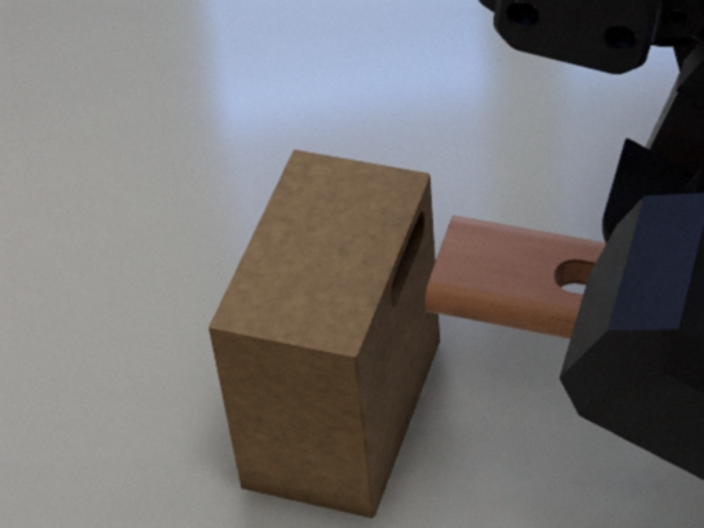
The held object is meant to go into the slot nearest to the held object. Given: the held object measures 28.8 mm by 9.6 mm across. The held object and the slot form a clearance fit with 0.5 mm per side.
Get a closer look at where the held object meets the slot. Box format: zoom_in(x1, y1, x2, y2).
zoom_in(340, 40, 650, 350)
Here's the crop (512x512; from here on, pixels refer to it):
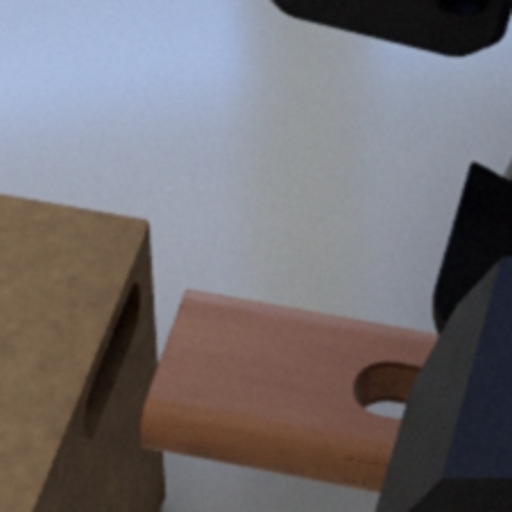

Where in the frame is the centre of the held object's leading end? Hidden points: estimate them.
x=165, y=367

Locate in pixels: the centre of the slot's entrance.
x=112, y=360

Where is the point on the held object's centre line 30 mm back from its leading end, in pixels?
x=358, y=403

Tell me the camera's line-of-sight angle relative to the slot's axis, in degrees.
77 degrees

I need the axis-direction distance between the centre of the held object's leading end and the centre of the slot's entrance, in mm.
10 mm

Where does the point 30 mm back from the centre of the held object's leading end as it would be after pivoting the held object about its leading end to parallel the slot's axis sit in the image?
x=358, y=403

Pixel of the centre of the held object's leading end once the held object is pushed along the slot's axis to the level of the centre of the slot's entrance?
x=103, y=355

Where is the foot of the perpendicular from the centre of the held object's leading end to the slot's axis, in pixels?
x=173, y=372

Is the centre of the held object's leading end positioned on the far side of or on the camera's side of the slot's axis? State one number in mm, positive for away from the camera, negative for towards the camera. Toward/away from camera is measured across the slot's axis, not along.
-6

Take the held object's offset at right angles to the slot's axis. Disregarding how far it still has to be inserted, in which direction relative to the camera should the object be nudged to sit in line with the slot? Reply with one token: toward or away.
away

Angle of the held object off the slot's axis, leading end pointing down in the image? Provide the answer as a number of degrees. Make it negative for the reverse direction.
0

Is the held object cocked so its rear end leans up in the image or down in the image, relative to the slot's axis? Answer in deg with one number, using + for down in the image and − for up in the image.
0

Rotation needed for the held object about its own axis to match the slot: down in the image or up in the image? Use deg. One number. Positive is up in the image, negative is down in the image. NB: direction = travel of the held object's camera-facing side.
2

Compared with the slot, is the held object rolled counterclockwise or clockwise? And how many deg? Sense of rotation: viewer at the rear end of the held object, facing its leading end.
Counterclockwise, 2 degrees
